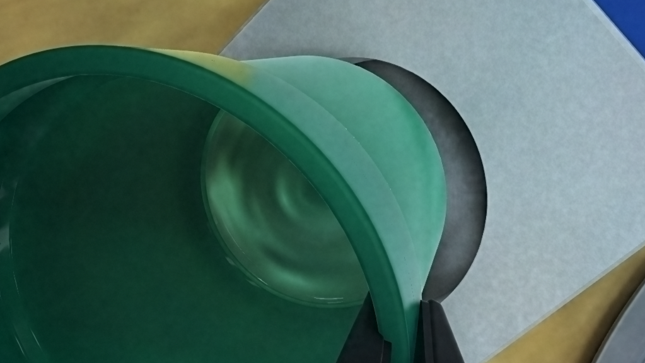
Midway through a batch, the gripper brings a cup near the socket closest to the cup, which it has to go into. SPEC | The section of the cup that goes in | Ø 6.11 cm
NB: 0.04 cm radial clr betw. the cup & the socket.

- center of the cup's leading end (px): [319, 188]
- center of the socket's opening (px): [351, 196]
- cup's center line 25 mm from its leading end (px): [278, 219]
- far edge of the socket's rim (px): [238, 233]
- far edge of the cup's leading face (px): [214, 224]
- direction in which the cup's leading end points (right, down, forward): [0.26, -0.27, 0.93]
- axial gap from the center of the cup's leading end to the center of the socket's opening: 5 mm
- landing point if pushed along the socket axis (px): [328, 185]
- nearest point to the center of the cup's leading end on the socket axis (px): [343, 199]
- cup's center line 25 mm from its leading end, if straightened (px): [267, 204]

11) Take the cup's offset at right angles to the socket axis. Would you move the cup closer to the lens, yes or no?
Yes

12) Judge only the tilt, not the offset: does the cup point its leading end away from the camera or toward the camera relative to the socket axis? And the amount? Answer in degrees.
2° away

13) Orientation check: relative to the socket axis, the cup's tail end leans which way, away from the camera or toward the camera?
toward

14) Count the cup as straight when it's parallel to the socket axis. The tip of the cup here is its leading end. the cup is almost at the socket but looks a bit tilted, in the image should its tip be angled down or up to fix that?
its tip should be angled down.

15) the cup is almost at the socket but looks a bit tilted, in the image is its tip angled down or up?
its tip is angled up.
